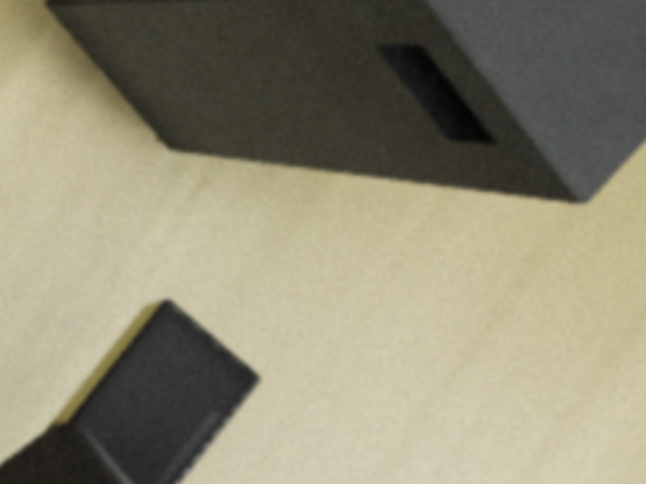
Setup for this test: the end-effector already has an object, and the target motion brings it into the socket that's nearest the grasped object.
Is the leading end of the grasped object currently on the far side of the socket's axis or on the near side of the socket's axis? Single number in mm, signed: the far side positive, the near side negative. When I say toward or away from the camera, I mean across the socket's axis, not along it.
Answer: +2.7

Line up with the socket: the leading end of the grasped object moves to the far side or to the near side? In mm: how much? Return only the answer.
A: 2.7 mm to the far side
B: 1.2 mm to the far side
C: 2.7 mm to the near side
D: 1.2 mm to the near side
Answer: C

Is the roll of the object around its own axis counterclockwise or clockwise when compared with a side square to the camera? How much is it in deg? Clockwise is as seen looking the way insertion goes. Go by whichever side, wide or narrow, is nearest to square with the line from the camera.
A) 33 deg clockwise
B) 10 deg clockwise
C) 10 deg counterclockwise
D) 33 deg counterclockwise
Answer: B

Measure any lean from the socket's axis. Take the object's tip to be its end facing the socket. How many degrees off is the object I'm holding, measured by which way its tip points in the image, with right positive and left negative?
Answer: -5°

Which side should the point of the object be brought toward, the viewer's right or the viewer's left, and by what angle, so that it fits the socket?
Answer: The viewer's right, 5°

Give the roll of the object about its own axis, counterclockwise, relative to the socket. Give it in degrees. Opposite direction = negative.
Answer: +13

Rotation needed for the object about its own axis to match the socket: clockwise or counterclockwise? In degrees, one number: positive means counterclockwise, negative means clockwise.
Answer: -13

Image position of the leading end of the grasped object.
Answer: (204, 339)

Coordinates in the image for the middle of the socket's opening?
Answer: (435, 94)

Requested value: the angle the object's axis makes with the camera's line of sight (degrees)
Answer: 78

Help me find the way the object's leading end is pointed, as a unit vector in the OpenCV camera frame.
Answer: [0.61, -0.78, 0.14]

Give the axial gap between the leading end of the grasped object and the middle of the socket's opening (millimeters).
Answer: 30.3

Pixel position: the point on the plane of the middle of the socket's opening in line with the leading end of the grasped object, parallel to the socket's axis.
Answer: (430, 103)

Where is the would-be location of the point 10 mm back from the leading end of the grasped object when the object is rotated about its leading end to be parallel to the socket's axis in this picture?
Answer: (127, 420)

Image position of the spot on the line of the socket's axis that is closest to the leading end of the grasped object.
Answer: (206, 333)
